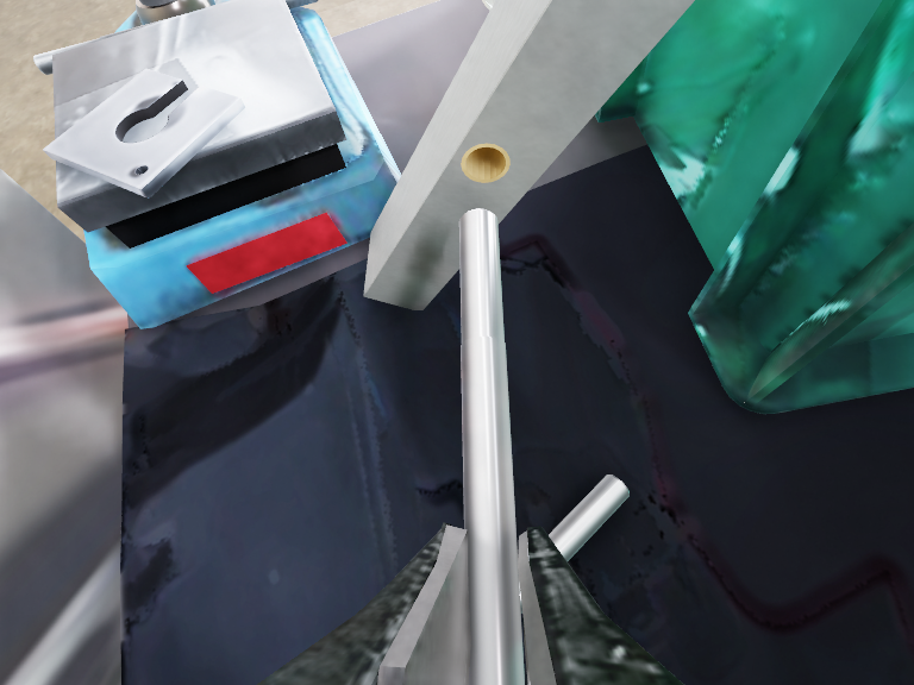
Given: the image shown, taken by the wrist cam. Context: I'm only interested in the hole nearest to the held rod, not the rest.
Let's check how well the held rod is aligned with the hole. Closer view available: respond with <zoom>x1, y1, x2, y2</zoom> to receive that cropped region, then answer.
<zoom>330, 120, 610, 400</zoom>
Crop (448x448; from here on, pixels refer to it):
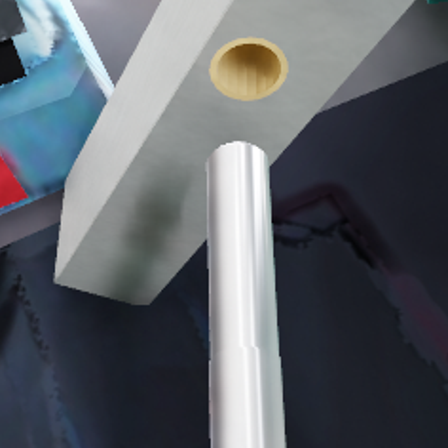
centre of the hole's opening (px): (248, 70)
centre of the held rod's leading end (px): (237, 158)
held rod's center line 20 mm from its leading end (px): (241, 268)
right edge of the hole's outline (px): (281, 68)
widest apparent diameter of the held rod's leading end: 62 px
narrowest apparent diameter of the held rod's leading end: 38 px
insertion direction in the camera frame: [0.01, -0.88, 0.47]
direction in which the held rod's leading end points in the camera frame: [-0.01, -0.93, 0.37]
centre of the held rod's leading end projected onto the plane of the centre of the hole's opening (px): (235, 63)

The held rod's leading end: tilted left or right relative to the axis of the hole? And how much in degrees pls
1 degree left

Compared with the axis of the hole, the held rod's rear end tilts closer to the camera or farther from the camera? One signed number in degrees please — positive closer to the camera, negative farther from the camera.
-6

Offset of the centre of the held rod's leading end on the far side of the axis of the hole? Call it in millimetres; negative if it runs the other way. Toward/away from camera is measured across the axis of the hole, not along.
-1.7

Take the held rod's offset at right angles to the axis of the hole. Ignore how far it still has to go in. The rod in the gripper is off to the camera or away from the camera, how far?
To the camera, 1.7 mm.
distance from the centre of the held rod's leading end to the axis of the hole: 2.8 mm
